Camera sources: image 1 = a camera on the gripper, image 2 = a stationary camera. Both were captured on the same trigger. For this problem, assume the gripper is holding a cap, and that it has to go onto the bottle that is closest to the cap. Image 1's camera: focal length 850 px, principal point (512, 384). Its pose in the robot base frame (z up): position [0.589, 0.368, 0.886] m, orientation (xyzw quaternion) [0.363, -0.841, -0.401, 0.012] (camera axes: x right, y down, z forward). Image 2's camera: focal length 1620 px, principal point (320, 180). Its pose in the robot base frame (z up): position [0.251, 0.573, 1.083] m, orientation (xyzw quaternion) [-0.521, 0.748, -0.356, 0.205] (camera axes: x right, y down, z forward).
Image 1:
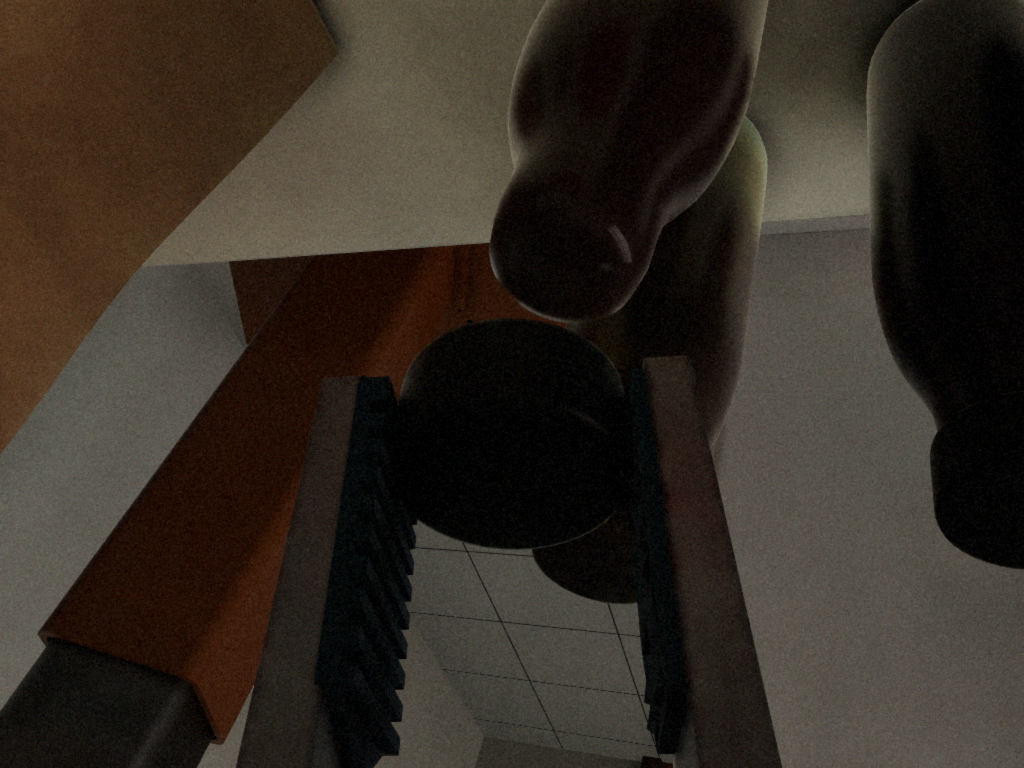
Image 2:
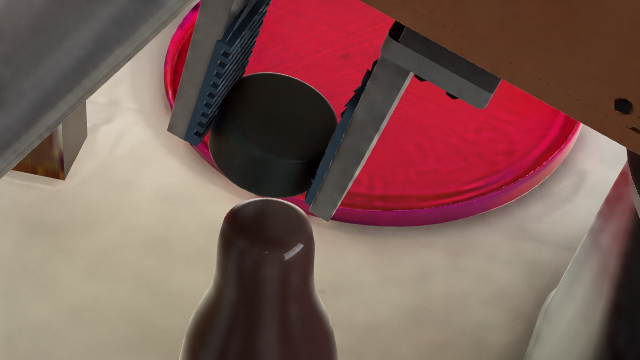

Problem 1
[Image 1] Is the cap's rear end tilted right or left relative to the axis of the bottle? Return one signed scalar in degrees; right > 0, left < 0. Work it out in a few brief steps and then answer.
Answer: Leading end at (513, 400)
10 mm back along its center line: (510, 454)
If it were straight, that would be at (492, 452)
The difference has a component of 17.2 px right
At about 7.49 px/mm, that's 17.2 / 7.49 = 2.3 mm
Its rear end leans asin(2.3 / 10) = 13° that way, so its leading end points left
Answer: 13

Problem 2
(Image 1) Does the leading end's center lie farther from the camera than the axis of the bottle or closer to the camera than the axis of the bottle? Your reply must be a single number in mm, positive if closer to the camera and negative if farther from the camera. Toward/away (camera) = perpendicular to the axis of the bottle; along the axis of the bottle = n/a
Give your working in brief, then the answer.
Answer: Image 1: leading end at (513, 400), bottle at (559, 272)
Image 2: leading end at (266, 153), bottle at (267, 222)
Let g be the gap along the axis, d the offset away from image 1's camera, and s the offset to the right in image 1
s ≈ 0.6 mm
In image 1 it looks 19.1 mm out along the axis: 0.63 g + 0.77 d = 19.1
In image 2 it looks 18.0 mm out along the axis: 0.73 g - 0.51 d - 0.45 s = 18.0
Solving: g = 27.0 mm, d = 2.8 mm
Answer: -2.8
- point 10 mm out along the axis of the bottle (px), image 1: (543, 311)
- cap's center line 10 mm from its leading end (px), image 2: (276, 127)
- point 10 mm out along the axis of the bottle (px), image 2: (269, 195)
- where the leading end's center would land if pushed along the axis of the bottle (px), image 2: (262, 227)
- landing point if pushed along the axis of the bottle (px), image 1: (557, 285)

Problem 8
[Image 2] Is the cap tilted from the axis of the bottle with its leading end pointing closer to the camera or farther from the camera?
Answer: farther

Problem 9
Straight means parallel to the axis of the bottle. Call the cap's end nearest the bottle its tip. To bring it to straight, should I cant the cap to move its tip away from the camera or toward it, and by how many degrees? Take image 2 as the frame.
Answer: Tip toward the camera, 6°
